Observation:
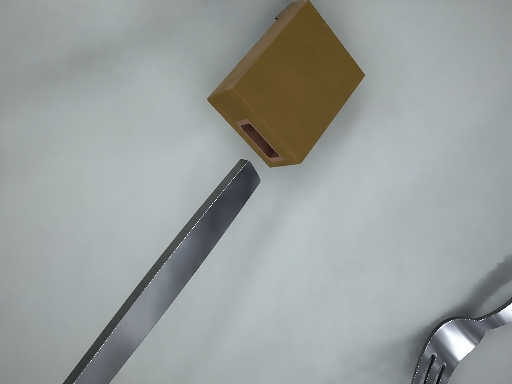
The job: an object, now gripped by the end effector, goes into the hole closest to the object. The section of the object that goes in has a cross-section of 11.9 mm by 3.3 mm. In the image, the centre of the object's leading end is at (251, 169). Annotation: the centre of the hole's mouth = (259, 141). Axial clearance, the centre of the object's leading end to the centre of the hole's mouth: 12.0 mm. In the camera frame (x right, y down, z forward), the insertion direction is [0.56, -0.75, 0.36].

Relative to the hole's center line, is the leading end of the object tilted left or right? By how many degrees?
0°

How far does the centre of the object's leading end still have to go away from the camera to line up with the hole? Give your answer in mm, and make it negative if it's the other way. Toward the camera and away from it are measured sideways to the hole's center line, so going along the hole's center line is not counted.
6

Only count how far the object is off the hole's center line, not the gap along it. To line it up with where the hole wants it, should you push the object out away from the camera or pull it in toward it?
Push out

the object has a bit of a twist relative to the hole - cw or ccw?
cw

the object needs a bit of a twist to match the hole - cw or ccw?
ccw

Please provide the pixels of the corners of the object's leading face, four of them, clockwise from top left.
(241, 157), (249, 159), (261, 181), (254, 178)

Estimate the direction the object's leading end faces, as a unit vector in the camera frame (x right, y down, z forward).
[0.56, -0.74, 0.37]

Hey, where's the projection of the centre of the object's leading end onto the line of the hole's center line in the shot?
(238, 168)

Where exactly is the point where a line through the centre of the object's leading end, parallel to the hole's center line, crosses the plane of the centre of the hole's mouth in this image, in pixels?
(273, 141)
